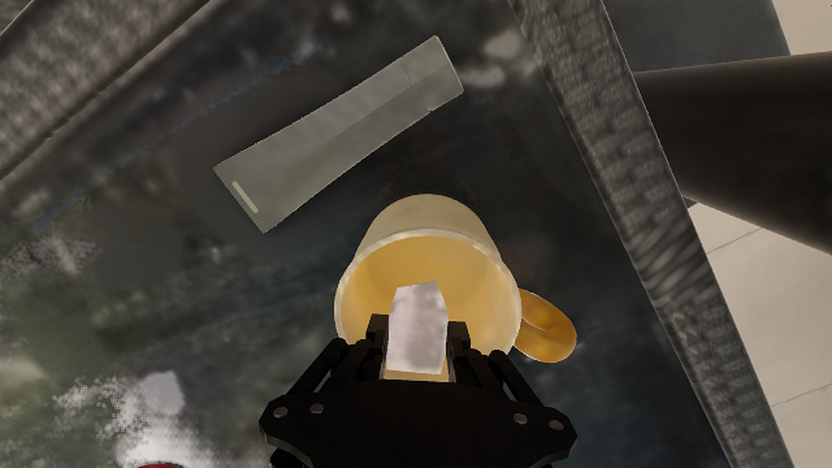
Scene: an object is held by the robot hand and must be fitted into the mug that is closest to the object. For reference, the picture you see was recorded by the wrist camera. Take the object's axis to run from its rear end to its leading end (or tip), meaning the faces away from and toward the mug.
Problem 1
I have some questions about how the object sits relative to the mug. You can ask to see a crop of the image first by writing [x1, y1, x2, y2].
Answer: [250, 138, 580, 468]
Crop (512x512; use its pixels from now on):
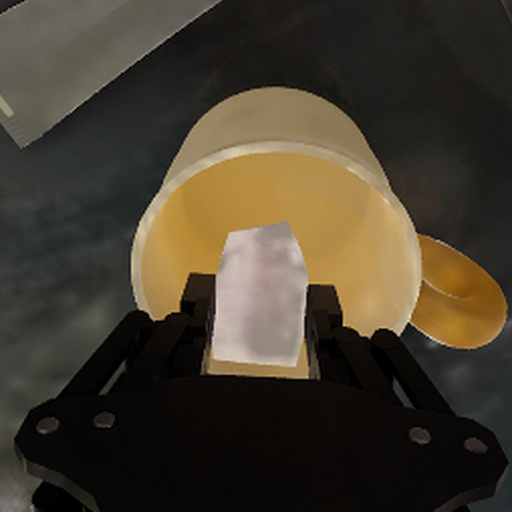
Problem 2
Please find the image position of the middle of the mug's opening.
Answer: x=275, y=280
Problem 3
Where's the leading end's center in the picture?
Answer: x=263, y=283
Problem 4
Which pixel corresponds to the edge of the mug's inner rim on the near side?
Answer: x=277, y=151
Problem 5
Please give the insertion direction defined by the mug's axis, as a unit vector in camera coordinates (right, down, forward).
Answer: [0.03, -0.35, 0.94]
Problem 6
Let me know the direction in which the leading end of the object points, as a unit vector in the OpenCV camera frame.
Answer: [0.03, -0.48, 0.87]
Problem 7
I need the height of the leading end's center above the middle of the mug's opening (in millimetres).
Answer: 4.0
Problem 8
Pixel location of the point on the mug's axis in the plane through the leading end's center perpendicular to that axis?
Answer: x=275, y=287
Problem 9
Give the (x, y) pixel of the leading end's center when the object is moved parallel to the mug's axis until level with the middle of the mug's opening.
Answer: x=263, y=276
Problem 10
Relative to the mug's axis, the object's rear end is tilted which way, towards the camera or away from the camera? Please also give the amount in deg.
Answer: 8.8° away
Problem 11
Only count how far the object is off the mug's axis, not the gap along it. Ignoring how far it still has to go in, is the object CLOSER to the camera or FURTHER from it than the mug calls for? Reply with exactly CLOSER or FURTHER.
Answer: CLOSER
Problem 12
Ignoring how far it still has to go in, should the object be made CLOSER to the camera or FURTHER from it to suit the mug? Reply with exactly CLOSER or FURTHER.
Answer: FURTHER
